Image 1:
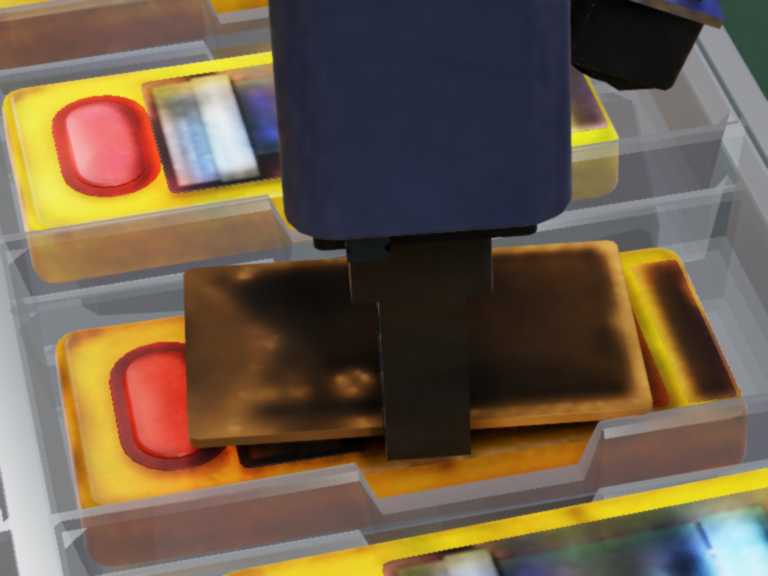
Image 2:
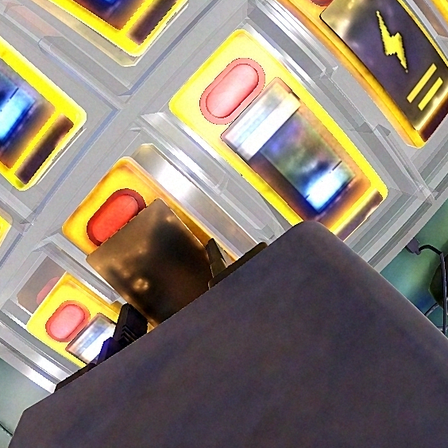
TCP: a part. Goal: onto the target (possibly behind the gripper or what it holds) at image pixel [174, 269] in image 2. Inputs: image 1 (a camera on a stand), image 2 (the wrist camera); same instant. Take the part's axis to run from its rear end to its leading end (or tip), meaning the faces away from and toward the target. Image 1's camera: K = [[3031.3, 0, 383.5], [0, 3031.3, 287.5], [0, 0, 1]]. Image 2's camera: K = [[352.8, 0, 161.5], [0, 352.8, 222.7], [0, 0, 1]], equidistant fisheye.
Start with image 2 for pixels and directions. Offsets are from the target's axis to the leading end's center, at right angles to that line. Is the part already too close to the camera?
No
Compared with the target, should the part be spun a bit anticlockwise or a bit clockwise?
anticlockwise
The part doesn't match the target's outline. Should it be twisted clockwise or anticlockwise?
anticlockwise
